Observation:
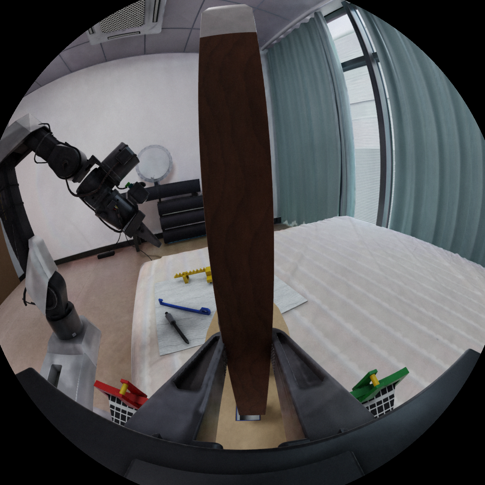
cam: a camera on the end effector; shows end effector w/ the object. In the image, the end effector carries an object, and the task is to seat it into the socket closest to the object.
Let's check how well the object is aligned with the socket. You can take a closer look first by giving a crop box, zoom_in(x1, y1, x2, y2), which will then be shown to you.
zoom_in(200, 350, 300, 450)
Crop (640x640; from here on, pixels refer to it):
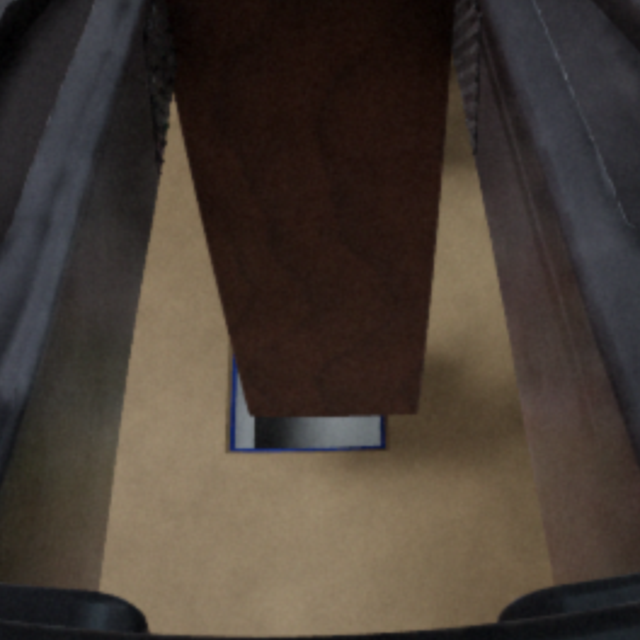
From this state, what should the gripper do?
Swing the object's upper end 4.5° to the near side, pivoting on its leading end. Shift the object 0.4 cm left and 0.7 cm to the far side. Then slide it straight in.
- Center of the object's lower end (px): (334, 353)
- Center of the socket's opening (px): (306, 367)
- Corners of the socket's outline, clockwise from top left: (232, 286), (379, 282), (387, 448), (226, 452)
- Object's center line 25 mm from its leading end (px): (330, 285)
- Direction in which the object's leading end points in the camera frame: [0.06, 0.96, 0.29]
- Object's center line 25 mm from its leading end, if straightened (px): (327, 298)
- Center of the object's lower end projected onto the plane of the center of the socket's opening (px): (340, 400)
